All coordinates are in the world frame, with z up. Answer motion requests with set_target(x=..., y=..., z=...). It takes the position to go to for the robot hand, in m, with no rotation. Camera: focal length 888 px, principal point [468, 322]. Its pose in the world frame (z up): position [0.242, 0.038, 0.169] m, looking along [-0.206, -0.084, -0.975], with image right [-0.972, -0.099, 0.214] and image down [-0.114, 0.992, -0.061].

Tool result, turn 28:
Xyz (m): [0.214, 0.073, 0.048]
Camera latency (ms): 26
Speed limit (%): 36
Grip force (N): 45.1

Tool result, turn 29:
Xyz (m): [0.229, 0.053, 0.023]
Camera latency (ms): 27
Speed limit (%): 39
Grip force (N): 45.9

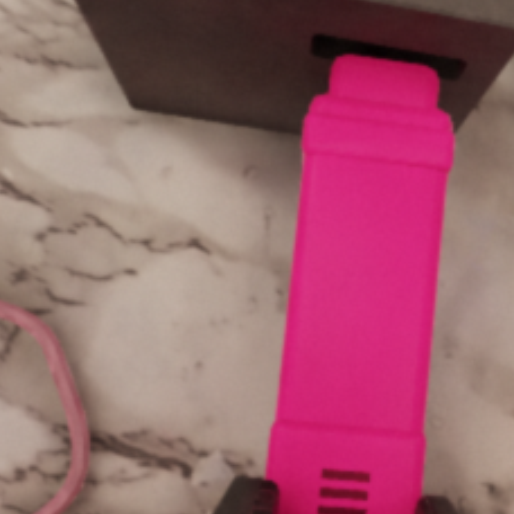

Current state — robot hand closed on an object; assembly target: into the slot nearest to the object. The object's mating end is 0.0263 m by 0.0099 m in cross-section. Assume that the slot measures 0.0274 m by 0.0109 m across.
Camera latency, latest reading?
27 ms
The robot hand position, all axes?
[0.229, 0.053, 0.023]
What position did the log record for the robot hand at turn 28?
[0.214, 0.073, 0.048]
